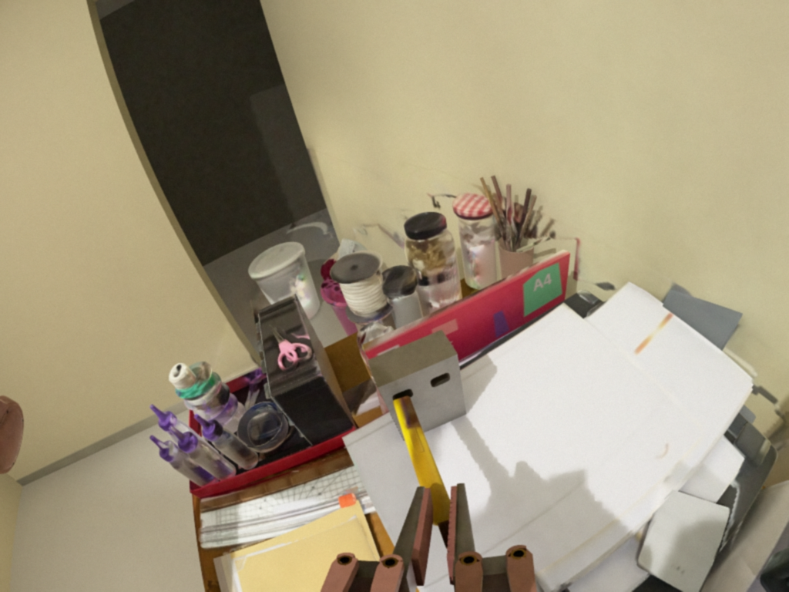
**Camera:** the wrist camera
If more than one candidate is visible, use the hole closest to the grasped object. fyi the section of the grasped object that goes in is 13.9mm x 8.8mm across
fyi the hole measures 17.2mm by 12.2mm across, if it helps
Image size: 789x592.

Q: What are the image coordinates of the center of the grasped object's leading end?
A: [401, 400]

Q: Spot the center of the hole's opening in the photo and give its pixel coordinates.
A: [402, 395]

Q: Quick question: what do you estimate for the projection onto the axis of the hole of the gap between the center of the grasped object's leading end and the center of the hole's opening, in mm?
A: 9.4

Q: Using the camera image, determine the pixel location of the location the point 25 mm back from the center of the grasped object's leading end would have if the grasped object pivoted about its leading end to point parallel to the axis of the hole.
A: [412, 425]

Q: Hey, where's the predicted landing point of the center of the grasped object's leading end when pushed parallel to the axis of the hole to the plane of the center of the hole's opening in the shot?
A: [397, 391]

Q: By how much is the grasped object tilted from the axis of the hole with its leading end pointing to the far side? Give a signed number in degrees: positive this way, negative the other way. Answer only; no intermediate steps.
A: 12

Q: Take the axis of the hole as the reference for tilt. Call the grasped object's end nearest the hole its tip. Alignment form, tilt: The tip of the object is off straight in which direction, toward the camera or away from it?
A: The tip is off straight by 12° away from the camera.

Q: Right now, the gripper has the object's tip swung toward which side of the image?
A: Right

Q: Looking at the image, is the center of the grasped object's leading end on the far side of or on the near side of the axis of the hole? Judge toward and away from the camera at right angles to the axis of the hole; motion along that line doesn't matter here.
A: Near side
